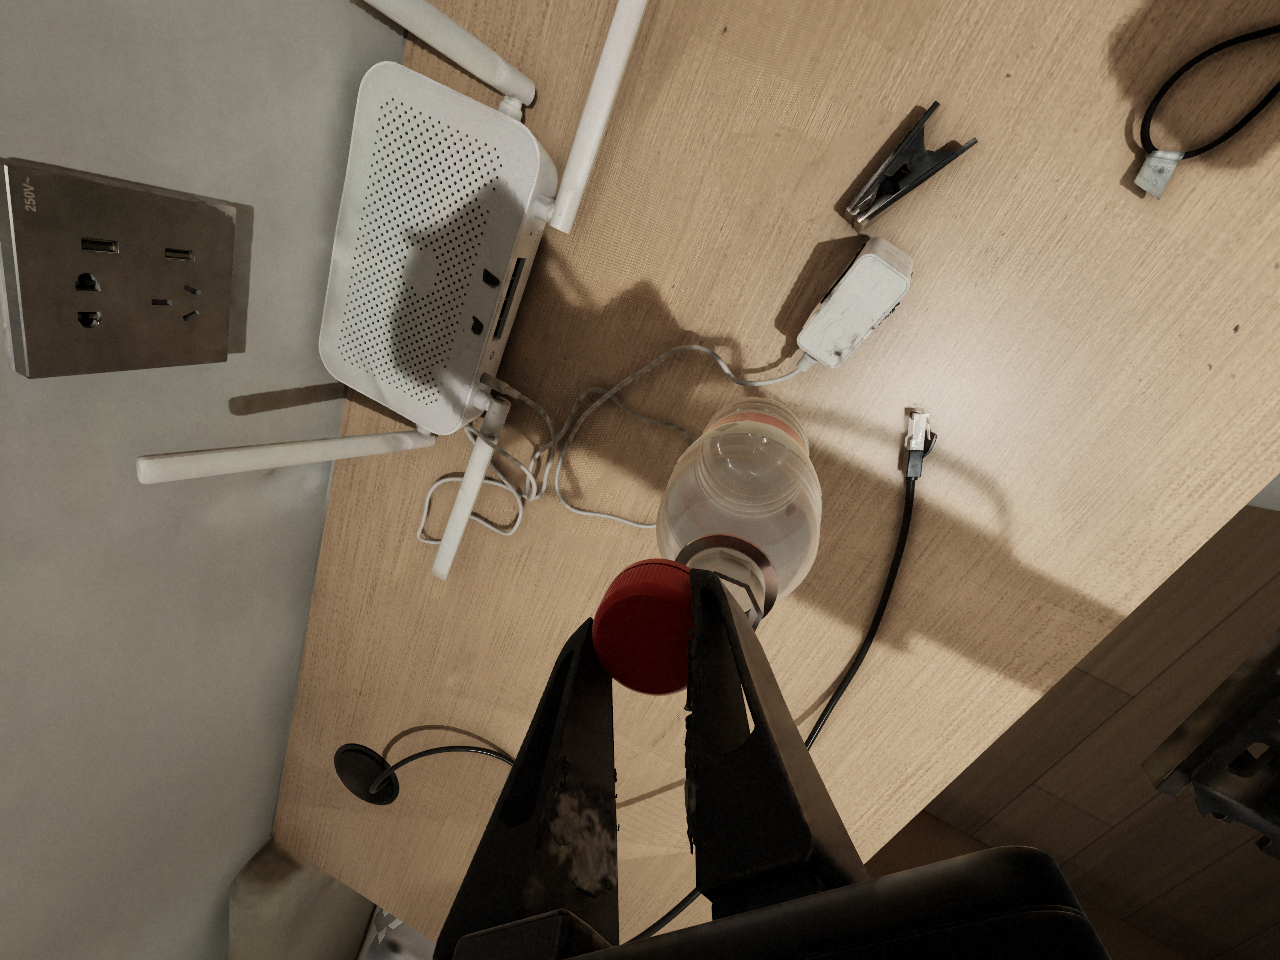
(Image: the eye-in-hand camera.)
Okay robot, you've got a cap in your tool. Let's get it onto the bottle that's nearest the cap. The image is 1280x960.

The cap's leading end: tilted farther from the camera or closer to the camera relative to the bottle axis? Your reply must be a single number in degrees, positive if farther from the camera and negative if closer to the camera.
+6
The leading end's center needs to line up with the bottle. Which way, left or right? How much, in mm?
14 mm right
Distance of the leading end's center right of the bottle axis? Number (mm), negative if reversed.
-14
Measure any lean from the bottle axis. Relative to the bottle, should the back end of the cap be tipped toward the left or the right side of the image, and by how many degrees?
Toward the left side, 2 degrees
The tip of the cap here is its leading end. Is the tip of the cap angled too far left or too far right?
Too far left
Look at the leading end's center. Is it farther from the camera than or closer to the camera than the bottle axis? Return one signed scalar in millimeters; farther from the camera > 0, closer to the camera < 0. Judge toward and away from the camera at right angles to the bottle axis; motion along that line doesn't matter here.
-1
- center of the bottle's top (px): (716, 611)
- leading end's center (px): (661, 611)
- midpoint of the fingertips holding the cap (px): (649, 609)
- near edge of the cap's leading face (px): (676, 561)
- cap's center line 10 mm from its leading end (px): (654, 630)
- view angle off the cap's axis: 29°
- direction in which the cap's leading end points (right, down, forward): [0.21, -0.22, 0.95]
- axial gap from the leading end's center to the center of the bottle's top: 10 mm
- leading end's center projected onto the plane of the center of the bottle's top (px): (669, 592)
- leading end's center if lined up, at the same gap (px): (711, 632)
